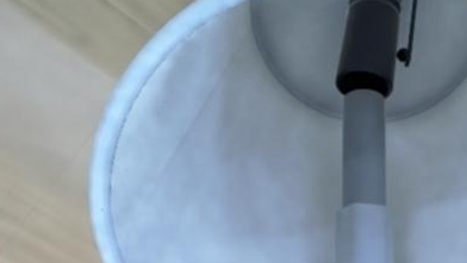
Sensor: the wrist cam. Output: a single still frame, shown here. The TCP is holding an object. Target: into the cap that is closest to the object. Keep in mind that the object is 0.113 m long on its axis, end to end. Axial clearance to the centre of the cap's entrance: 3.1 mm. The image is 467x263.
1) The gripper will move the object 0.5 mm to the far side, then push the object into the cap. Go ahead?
Not yet. That move goes the wrong way. Tilt the object's rear end 6 degrees left, pivoting on its leading end. Move the object 0.5 mm to the near side. Then push it straight in.

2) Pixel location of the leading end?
(363, 100)

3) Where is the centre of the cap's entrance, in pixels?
(364, 87)

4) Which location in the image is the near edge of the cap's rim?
(365, 73)

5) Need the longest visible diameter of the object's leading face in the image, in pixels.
42 px

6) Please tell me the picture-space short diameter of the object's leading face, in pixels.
23 px

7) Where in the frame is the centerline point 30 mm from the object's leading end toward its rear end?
(364, 229)

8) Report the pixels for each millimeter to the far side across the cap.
2.6

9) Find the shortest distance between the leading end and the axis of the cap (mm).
0.6 mm
